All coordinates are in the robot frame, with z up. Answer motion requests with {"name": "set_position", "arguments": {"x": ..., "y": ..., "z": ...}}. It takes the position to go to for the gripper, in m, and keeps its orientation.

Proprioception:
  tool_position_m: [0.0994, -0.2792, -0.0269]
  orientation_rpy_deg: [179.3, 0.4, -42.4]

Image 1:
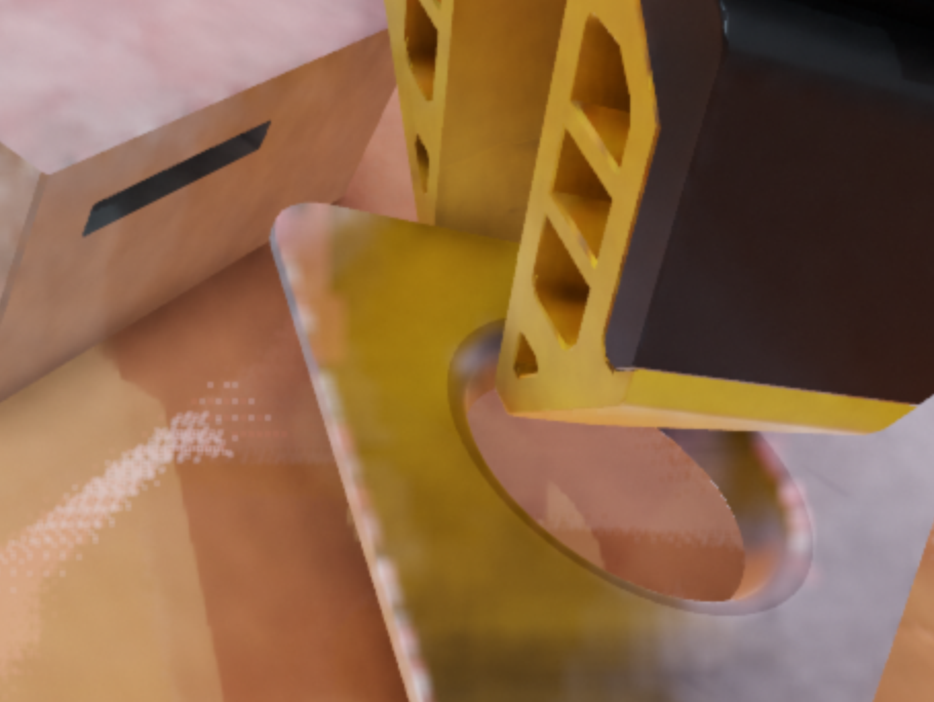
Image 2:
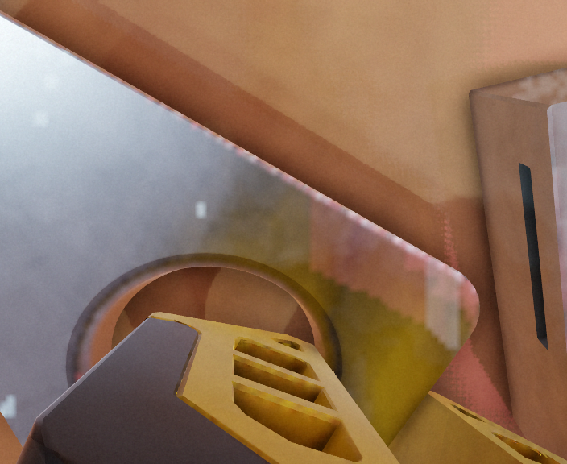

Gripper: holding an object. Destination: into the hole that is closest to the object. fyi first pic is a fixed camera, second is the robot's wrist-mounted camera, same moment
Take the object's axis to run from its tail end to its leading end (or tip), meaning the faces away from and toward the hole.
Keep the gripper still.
{"name": "set_position", "arguments": {"x": 0.0994, "y": -0.2792, "z": -0.0269}}
